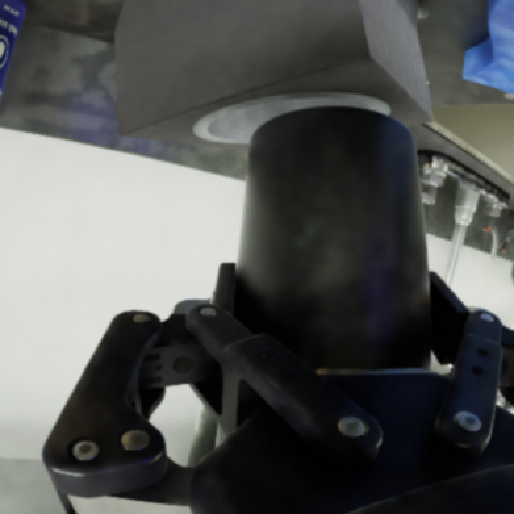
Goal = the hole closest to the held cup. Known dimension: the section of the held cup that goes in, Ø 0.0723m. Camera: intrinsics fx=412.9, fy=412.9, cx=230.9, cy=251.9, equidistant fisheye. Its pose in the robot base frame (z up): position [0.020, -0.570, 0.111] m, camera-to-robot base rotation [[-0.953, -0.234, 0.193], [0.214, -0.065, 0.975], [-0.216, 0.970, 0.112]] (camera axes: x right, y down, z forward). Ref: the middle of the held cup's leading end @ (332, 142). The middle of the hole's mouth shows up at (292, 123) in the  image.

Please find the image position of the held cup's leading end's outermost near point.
(334, 102)

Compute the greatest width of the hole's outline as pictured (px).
169 px

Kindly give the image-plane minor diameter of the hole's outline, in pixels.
40 px

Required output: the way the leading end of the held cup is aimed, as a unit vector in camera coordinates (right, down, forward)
[0.05, -0.99, 0.14]

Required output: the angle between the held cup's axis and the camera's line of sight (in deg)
66.1 deg

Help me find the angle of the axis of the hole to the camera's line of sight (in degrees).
76.7 deg

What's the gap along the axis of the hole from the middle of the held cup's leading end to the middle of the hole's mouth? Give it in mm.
11.8 mm

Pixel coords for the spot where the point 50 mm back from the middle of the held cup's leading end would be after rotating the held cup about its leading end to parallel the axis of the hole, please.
(344, 261)

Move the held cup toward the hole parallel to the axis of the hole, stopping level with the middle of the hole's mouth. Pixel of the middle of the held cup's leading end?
(328, 115)

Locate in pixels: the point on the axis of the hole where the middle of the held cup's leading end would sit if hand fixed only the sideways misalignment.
(295, 148)

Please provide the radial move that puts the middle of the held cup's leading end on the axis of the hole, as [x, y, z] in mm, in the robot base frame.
[15.5, 7.4, 4.9]

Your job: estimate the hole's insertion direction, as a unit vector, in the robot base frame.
[0.31, -0.02, -0.95]

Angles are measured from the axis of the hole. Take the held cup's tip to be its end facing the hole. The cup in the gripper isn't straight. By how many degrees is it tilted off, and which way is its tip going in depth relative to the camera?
13.6°, tip away from the camera

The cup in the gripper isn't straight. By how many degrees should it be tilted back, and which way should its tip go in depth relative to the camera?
13.6°, tip toward the camera

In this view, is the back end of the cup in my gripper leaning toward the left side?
Yes

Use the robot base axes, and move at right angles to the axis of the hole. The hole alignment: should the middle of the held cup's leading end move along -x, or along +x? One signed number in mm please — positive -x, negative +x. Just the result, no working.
-15.5

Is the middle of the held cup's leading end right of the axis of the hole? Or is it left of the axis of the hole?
right

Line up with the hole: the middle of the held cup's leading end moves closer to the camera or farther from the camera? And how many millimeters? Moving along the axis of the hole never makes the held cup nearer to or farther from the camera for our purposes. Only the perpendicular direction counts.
Hard to tell from this view: probably between 0.0 mm and 11.0 mm farther. I'd look again from closer, or from another side.

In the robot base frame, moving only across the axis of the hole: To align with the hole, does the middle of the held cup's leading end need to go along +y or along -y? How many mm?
Unclear from this view: probably between 3.0 mm +y and 14.0 mm +y. I'd look again from closer, or from another side.
